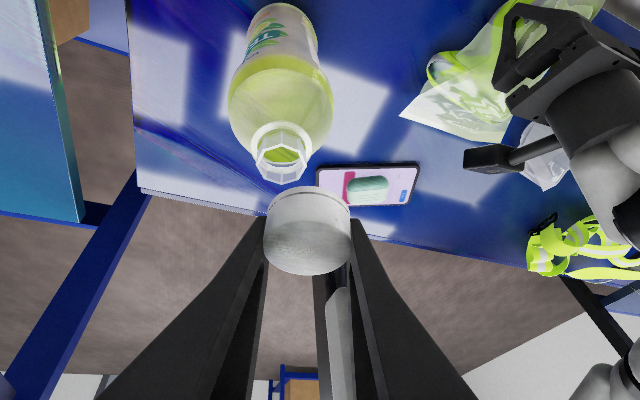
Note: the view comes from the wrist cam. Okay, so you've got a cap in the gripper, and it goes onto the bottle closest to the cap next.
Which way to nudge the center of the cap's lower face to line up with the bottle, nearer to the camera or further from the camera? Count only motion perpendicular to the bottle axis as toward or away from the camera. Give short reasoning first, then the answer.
Leading end at (308, 217), bottle at (281, 165)
Gap along the axis ≈ 41.5 mm
Pushed straight on, it lands at (304, 154)
Its miss has a component of 10.5 px nearer to the camera
Scale that way ≈ 1.71 px/mm
Offset = 10.5 / 1.71 = 6.1 mm
Final answer: Further
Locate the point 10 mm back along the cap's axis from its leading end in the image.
(307, 237)
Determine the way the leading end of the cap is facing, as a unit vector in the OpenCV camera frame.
[0.00, -0.68, 0.73]
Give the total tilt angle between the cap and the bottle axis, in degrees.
5 degrees
